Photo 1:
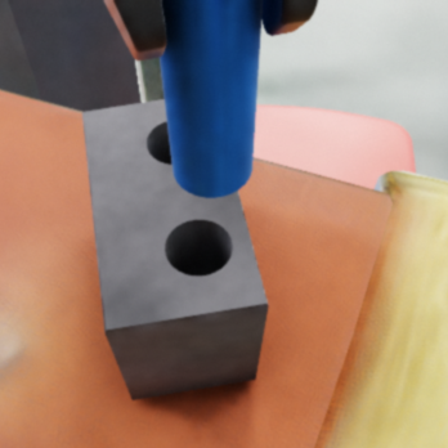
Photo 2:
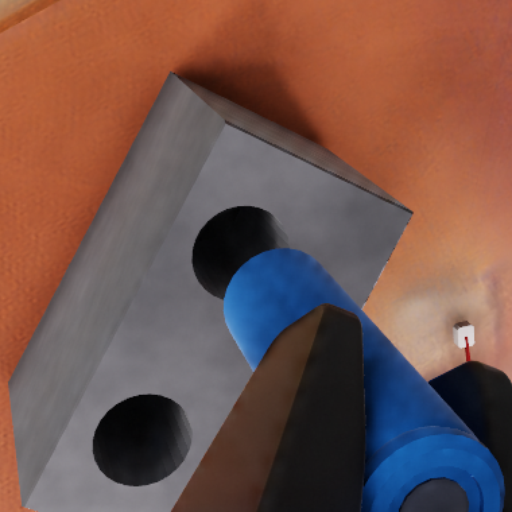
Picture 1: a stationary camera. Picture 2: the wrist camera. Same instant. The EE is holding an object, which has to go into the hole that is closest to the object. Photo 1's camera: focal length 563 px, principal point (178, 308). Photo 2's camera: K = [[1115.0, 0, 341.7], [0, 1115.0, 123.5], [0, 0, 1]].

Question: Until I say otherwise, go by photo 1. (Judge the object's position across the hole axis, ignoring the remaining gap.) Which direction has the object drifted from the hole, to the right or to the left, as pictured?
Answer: It has drifted to the right.
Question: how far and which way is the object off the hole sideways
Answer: 3.2 mm right
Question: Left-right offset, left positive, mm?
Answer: -3.2 mm
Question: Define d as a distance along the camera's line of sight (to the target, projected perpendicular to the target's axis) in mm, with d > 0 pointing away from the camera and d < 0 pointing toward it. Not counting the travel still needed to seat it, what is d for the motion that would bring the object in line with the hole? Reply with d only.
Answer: 1.1
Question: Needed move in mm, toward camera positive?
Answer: -1.1 mm
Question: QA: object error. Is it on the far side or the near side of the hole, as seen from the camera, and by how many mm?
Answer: Near side, 1.1 mm
